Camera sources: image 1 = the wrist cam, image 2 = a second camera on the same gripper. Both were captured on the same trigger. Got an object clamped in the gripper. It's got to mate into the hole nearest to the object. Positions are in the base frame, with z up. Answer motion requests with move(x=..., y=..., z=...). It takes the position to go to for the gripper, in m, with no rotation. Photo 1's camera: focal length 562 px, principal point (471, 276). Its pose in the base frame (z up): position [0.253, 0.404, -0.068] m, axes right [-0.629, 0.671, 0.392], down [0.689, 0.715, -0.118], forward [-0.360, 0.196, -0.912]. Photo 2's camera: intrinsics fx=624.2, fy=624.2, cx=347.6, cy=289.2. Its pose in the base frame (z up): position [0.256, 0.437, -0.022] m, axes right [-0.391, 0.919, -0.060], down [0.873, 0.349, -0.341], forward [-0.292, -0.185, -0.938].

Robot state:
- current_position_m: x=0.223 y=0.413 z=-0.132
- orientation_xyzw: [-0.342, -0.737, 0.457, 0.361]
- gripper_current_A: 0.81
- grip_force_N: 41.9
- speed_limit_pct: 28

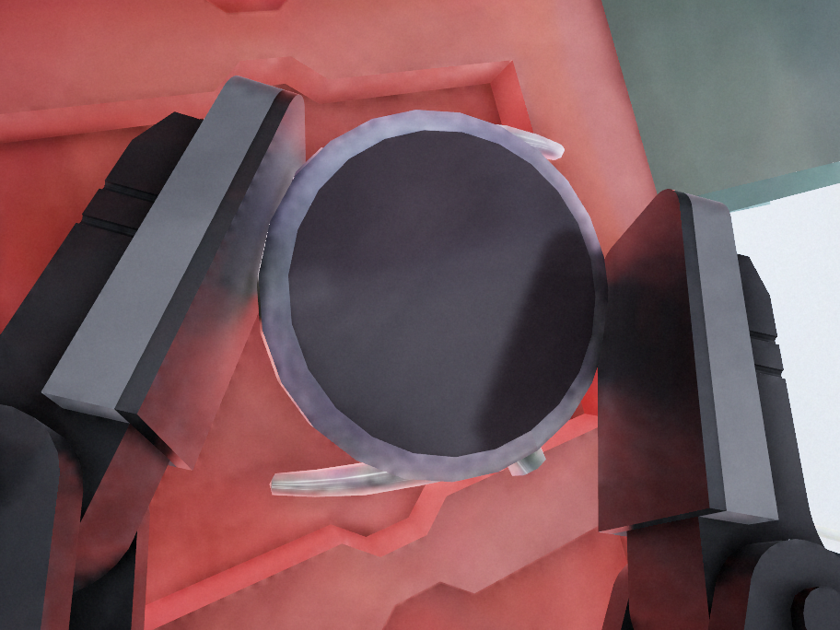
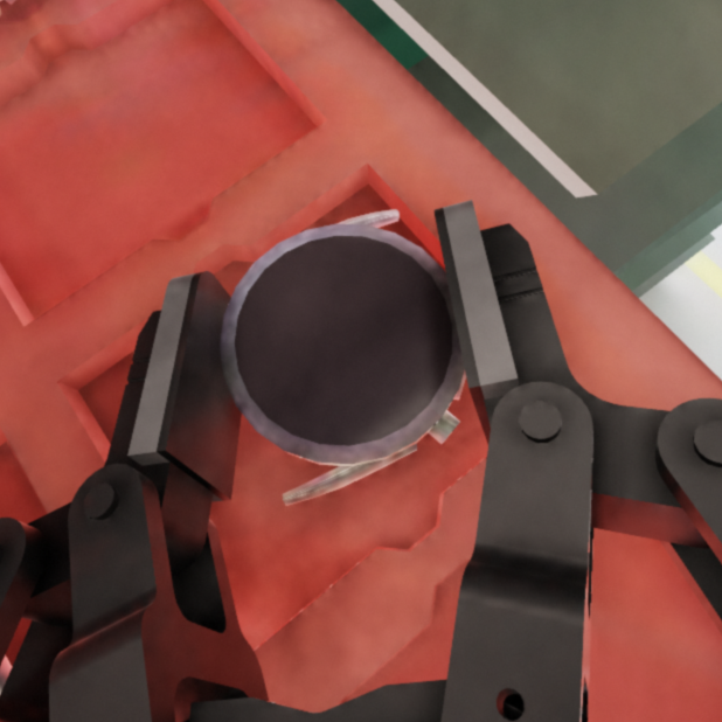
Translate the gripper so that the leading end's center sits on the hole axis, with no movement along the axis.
move(x=0.230, y=0.405, z=-0.132)
